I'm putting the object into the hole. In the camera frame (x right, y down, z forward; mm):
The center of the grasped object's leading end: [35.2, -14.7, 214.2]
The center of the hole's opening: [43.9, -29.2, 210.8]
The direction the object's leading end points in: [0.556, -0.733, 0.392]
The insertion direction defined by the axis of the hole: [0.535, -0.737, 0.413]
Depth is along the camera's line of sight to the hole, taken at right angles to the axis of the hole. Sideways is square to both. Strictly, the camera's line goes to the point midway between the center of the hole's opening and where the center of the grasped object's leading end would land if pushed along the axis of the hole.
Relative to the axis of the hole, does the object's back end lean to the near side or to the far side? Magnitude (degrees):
far side, 1°
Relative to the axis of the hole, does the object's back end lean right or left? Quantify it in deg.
left, 1°
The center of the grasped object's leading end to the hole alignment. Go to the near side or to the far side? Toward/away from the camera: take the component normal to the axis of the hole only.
near side
